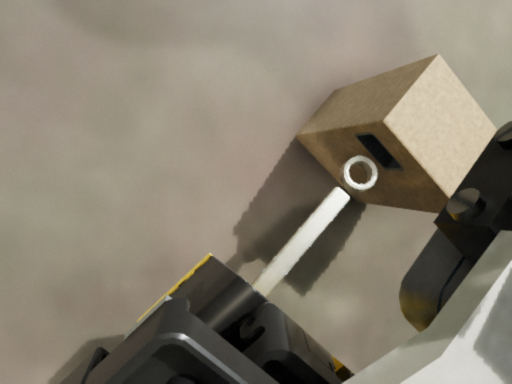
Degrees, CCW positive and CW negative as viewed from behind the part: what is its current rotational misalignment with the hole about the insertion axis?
20.0°
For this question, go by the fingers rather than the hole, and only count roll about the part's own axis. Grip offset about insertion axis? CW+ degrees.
-19.0°
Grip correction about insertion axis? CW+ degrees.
+19.0°
